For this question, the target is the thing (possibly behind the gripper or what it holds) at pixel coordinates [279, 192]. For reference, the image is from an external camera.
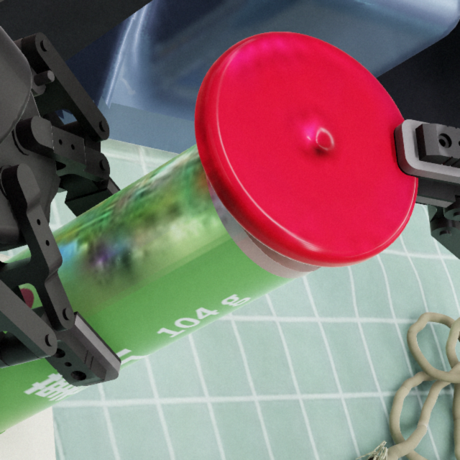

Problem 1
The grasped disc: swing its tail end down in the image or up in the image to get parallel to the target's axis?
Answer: Down
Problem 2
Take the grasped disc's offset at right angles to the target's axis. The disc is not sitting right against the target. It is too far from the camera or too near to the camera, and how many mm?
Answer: Too far from the camera, by 5.5 mm.
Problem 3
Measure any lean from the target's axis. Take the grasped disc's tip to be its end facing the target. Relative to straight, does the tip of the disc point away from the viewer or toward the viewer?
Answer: away
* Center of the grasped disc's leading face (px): (301, 153)
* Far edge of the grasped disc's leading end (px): (376, 107)
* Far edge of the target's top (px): (319, 168)
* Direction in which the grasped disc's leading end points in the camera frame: [-0.49, 0.39, 0.78]
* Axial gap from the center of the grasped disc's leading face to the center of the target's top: 14.5 mm
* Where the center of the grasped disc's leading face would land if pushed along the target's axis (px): (274, 169)
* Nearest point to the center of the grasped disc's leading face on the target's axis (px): (306, 176)
